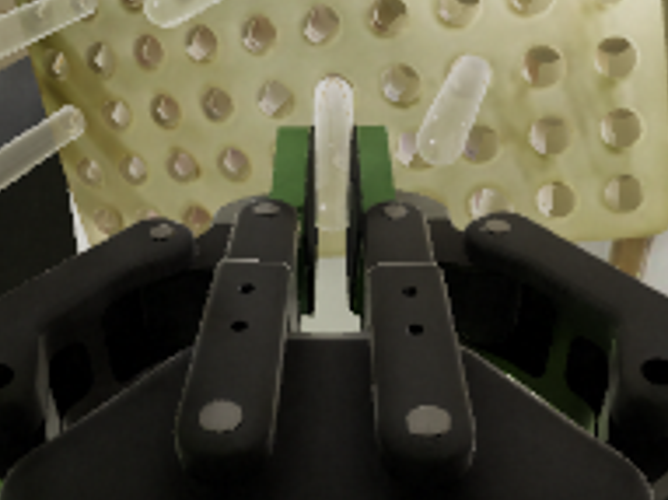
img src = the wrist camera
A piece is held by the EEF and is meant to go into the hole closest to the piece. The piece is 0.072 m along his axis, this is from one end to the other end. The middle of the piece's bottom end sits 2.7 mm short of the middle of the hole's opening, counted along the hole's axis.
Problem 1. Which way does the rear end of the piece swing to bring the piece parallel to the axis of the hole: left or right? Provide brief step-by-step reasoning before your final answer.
Leading end at [333, 94]
50 mm back along its center line: [332, 172]
If it were straight, that would be at [269, 167]
The difference has a component of 60.2 px right
At about 3.9 px/mm, that's 60.2 / 3.9 = 15.4 mm
Its rear end leans asin(15.4 / 50) = 18° that way, so its leading end points left
So: left

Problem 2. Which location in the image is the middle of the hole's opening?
[335, 91]

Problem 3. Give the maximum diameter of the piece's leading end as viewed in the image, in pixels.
37

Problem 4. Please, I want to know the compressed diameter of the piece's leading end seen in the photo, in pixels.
34

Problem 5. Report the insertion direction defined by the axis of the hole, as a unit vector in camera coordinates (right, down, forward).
[0.34, -0.33, 0.88]

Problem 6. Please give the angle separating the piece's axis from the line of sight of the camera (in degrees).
22

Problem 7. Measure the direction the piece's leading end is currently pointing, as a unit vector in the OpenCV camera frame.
[0.03, -0.34, 0.94]

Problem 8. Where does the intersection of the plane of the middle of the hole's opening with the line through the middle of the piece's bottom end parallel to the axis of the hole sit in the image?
[336, 91]
